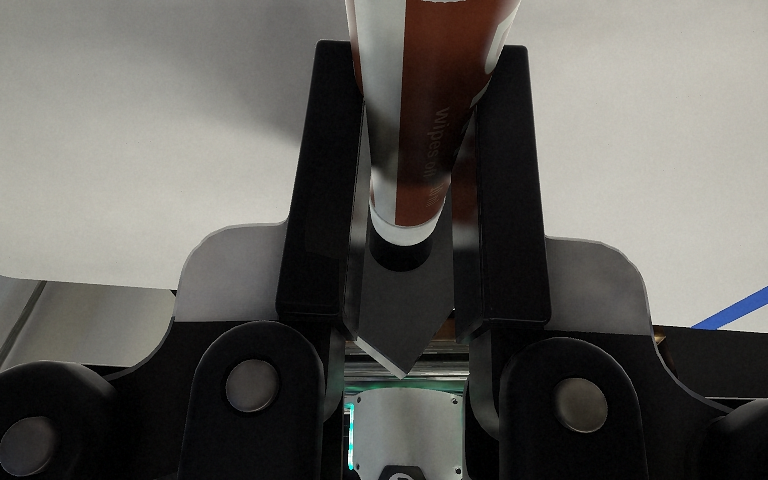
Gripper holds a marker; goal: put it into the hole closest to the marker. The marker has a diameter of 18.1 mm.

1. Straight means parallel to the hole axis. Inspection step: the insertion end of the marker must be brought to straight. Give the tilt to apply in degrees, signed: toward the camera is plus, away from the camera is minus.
6°
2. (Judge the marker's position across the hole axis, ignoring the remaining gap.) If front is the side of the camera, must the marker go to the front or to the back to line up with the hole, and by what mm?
To the front, 3.6 mm.
